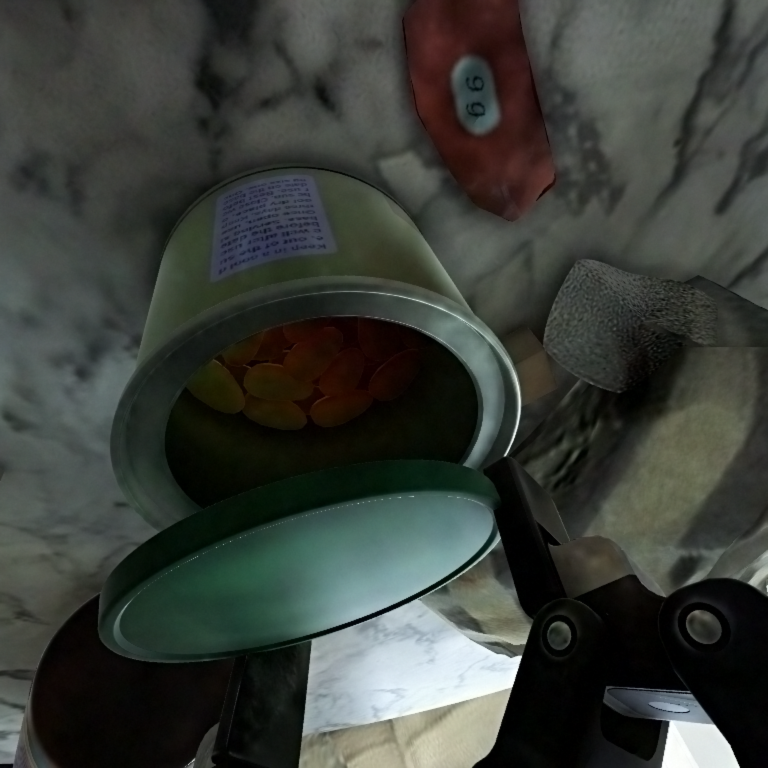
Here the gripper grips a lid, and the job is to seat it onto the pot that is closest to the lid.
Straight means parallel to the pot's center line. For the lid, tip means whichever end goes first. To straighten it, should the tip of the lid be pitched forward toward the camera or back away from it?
The tip should be pitched back away from the camera.
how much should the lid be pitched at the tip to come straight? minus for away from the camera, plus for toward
-10°
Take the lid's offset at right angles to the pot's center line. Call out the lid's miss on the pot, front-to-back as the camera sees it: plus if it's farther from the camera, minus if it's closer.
+24.6 mm
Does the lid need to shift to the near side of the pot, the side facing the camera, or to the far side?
near
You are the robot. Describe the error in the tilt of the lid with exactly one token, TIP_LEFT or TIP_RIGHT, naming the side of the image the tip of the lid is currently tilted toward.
TIP_LEFT
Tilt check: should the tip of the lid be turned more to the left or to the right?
right
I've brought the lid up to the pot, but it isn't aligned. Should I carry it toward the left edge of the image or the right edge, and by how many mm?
The right edge, 7.2 mm
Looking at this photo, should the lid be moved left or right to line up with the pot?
It should be moved right.
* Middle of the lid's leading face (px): (320, 564)
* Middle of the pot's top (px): (335, 460)
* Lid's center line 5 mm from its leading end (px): (324, 585)
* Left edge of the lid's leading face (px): (117, 624)
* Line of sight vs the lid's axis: 71°
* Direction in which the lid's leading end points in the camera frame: [-0.29, -0.75, 0.59]
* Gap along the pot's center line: 9.5 mm
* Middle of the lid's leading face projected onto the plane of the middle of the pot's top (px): (315, 529)
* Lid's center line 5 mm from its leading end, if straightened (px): (323, 584)
